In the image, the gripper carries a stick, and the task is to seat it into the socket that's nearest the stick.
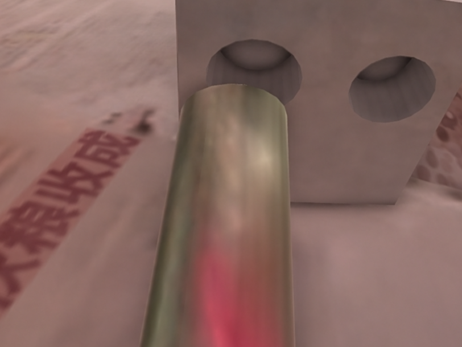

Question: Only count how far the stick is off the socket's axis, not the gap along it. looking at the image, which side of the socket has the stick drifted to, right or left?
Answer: left
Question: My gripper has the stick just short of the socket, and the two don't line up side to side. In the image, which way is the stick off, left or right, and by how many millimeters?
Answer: Left, 3.8 mm
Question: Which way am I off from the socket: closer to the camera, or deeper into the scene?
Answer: Closer to the camera.
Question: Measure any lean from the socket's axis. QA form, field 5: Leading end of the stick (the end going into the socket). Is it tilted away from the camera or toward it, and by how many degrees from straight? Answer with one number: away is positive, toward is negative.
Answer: -8.9°
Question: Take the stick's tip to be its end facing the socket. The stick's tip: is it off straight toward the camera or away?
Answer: Toward, by 8.9°.
